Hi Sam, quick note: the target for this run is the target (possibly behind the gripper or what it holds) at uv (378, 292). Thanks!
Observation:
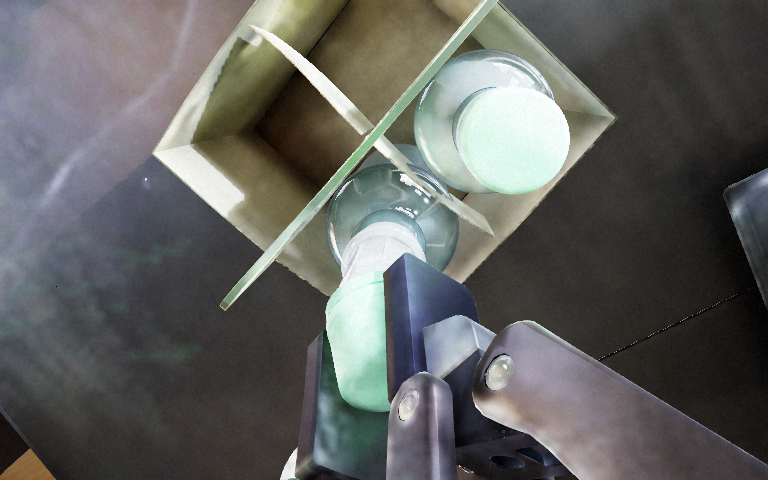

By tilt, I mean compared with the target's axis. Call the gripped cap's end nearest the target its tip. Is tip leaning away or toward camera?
toward
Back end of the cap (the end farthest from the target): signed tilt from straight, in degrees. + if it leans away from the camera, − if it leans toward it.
25°
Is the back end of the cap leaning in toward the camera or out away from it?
away
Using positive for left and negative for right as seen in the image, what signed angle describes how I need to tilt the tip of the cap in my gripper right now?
-21°
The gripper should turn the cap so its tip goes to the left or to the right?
So the tip goes to the right.
